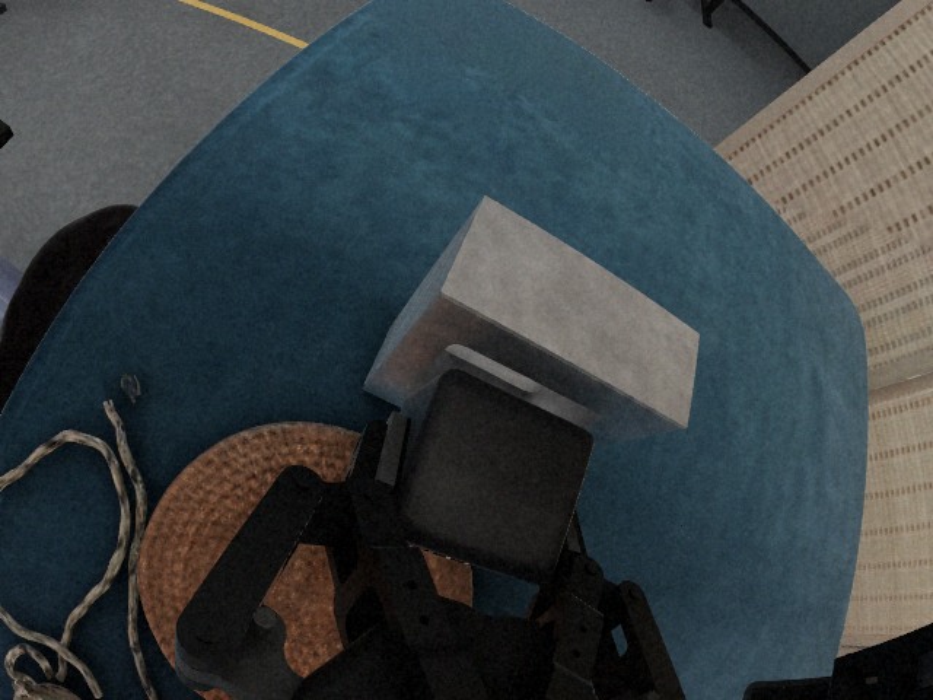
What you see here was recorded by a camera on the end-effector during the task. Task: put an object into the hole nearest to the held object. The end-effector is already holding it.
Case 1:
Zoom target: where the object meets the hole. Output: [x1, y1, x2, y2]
[260, 160, 670, 570]
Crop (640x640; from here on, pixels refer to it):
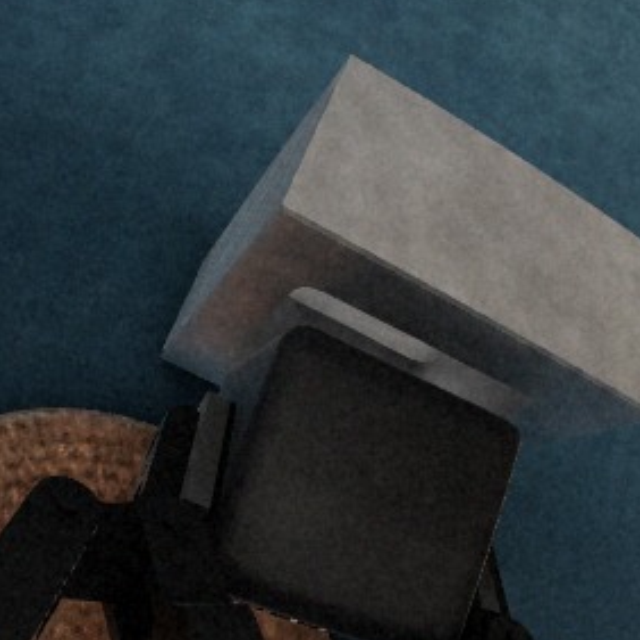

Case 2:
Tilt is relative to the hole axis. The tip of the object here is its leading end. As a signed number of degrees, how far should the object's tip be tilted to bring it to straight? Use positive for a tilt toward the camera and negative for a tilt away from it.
-3°

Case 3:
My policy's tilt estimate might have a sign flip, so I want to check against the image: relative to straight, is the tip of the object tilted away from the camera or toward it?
The tip is tilted toward the camera.

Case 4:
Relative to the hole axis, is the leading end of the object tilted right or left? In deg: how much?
Left, 1°

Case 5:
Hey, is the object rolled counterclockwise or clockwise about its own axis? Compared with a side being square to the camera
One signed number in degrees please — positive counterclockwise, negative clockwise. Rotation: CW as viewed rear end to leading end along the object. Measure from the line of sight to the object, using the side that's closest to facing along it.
-20
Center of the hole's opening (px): (362, 377)
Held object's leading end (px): (360, 389)
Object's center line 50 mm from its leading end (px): (292, 587)
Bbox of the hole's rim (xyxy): [219, 280, 541, 439]
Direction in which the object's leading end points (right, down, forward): [0.32, -0.88, 0.36]
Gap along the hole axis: 3.0 mm
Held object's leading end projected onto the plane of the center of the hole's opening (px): (363, 378)
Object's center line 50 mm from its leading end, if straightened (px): (289, 585)
